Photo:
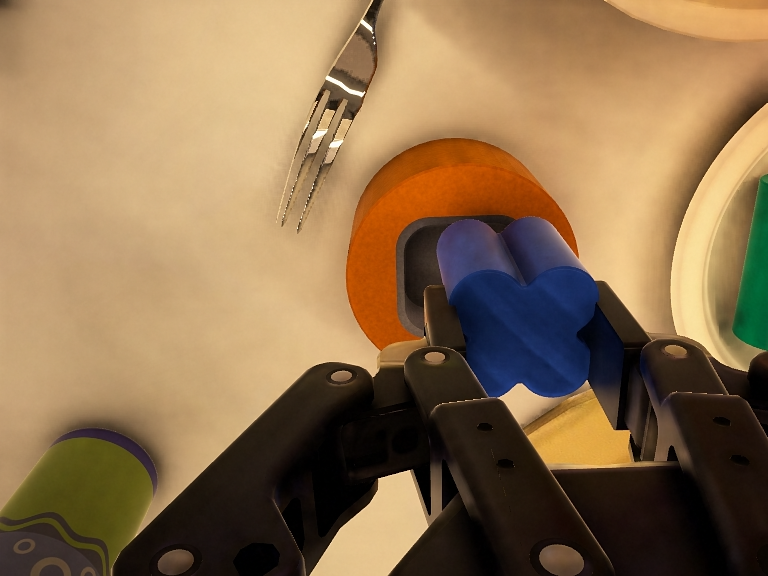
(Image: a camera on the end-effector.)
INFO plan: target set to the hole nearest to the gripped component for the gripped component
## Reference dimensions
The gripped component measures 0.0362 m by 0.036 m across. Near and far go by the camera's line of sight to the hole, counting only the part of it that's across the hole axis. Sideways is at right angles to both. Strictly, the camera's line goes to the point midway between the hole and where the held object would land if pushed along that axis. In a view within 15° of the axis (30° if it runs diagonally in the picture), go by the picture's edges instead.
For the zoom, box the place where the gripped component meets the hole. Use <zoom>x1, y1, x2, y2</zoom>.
<zoom>380, 100, 710, 430</zoom>
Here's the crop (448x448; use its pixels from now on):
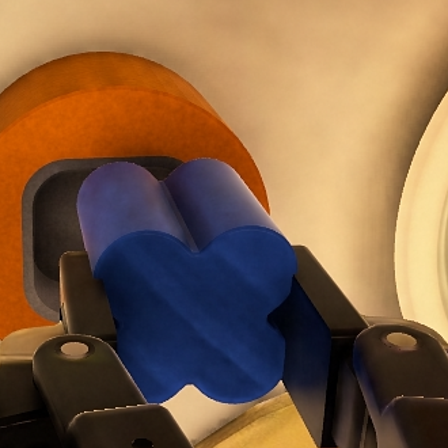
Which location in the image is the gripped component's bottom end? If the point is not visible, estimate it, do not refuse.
(158, 237)
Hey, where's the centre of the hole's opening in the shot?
(111, 243)
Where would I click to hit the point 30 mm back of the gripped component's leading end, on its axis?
(184, 299)
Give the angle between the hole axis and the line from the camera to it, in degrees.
24°
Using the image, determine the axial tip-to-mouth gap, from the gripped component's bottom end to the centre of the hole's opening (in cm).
1.5 cm
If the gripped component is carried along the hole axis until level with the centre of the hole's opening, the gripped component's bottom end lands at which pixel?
(148, 213)
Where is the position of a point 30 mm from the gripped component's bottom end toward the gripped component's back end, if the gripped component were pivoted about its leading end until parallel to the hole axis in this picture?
(182, 298)
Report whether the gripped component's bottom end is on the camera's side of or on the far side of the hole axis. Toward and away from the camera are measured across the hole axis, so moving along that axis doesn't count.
Camera's side
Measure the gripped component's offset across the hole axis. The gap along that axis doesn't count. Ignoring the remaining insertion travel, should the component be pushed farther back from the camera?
Yes.
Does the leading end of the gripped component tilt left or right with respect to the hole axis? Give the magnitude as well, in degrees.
0°
